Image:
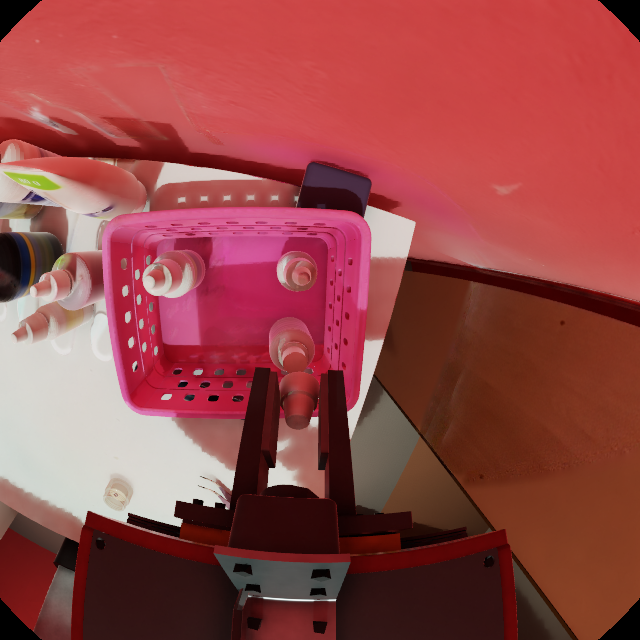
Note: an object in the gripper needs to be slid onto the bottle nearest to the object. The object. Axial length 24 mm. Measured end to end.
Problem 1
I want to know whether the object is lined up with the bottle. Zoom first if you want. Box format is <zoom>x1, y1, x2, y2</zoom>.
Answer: <zoom>230, 330, 350, 450</zoom>
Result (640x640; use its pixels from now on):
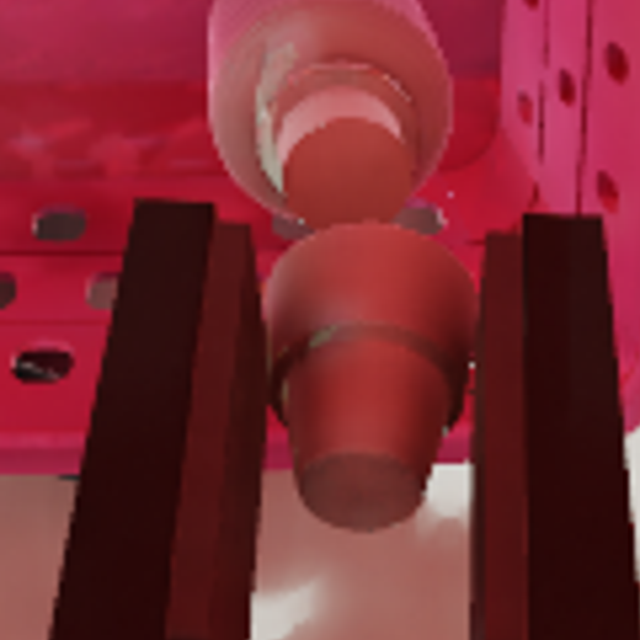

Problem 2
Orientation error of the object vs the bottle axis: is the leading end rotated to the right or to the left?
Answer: Right

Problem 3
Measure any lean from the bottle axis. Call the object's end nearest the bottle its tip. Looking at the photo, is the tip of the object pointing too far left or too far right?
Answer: It's pointing too far right.

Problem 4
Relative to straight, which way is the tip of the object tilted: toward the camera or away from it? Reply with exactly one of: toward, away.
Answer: toward

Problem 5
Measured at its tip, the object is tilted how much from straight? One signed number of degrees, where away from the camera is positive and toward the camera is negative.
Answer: -11°

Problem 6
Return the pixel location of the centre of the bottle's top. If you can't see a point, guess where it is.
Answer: (347, 179)

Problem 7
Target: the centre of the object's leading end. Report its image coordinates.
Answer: (372, 303)

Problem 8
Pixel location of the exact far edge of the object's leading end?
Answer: (393, 381)

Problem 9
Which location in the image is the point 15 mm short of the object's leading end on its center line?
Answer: (365, 417)

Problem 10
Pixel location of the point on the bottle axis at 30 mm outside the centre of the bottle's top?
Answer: (376, 306)

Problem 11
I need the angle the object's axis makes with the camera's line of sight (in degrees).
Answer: 40

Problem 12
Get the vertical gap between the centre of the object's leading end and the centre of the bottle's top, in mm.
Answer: 29.7

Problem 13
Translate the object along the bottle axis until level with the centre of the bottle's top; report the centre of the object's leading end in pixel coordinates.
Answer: (344, 178)
